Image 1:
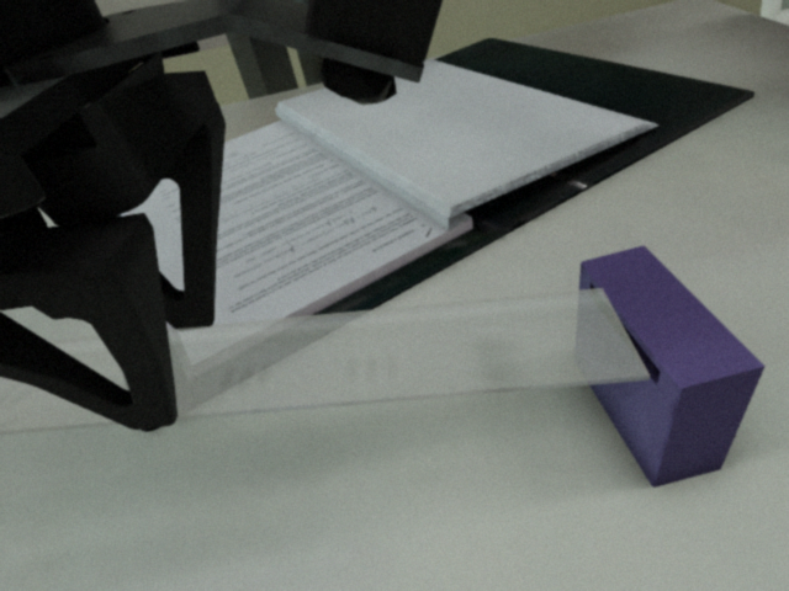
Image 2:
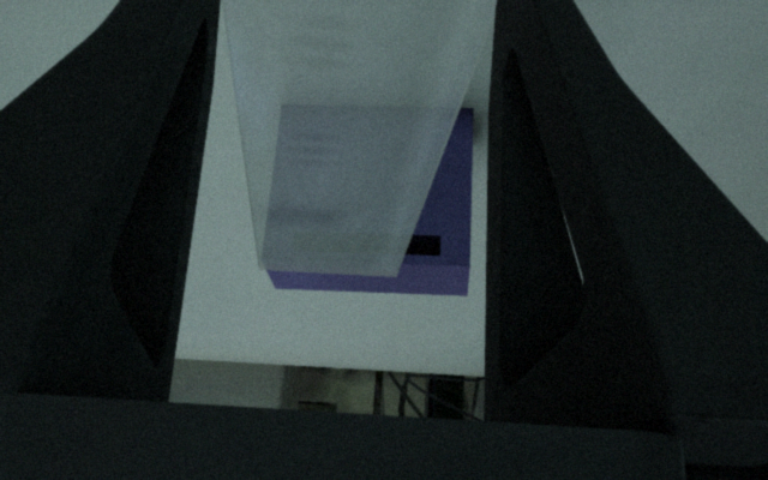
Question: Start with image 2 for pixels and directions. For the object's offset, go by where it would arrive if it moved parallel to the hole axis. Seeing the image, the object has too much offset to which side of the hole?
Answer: The left
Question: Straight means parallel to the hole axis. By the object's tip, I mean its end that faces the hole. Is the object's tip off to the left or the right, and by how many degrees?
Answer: The left, 8°
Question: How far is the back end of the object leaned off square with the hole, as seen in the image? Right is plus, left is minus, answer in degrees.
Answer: 8°
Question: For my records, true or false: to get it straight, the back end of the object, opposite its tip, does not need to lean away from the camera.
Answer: False
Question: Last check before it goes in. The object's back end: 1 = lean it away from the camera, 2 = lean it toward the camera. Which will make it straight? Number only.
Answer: 1
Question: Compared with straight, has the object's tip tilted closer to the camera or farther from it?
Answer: Farther from the camera.
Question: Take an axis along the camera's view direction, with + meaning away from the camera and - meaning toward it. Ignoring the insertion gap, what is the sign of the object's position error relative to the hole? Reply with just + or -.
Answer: -
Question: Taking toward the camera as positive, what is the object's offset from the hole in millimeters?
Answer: 8.7 mm
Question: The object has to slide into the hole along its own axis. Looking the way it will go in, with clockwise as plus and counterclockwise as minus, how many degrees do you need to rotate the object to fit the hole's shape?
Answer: +2°
